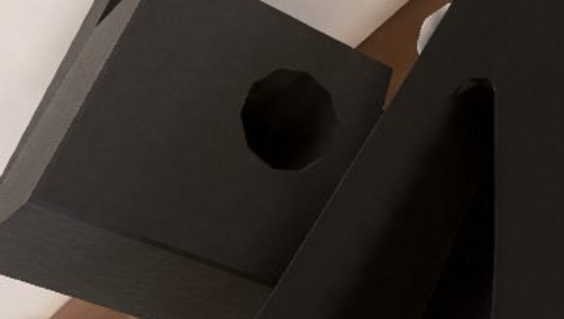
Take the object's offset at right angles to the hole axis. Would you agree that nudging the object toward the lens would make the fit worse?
No
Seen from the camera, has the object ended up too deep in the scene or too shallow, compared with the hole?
Too deep
